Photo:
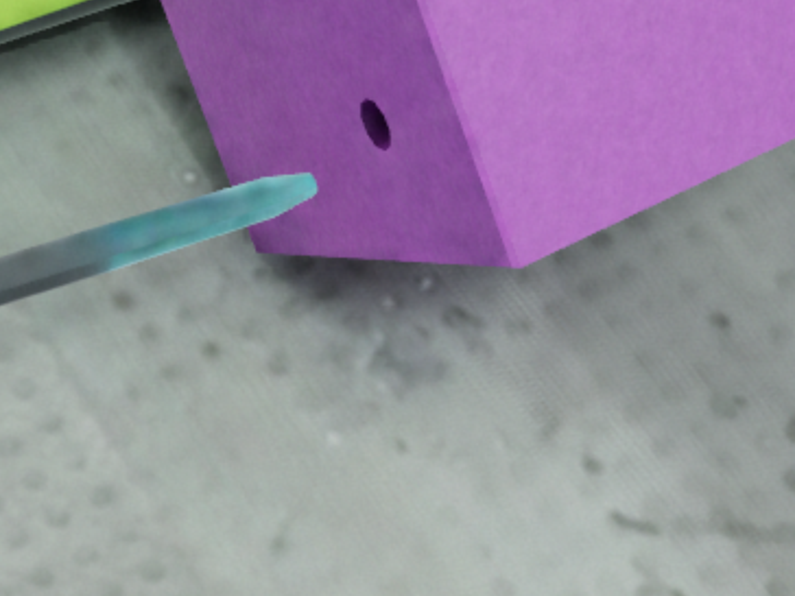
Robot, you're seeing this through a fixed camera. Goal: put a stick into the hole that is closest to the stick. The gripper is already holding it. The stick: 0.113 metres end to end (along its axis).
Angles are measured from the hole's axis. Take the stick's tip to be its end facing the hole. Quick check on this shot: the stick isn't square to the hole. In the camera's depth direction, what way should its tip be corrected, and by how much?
Toward the camera, 2°

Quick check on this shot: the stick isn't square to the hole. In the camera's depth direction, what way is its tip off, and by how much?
Away from the camera, 2°
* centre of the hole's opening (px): (375, 124)

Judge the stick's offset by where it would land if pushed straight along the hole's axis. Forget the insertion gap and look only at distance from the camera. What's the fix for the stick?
Move it away from the camera.

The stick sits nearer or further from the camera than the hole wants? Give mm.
Nearer, 5.5 mm.
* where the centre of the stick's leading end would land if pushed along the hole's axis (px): (409, 140)
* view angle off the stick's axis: 67 deg
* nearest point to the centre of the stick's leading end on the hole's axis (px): (278, 167)
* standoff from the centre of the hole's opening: 10.0 mm
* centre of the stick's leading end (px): (311, 184)

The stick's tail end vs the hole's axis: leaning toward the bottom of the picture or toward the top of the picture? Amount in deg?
6 deg up

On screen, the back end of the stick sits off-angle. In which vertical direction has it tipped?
Up
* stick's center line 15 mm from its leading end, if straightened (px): (159, 252)
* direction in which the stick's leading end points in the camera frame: [0.87, -0.32, 0.38]
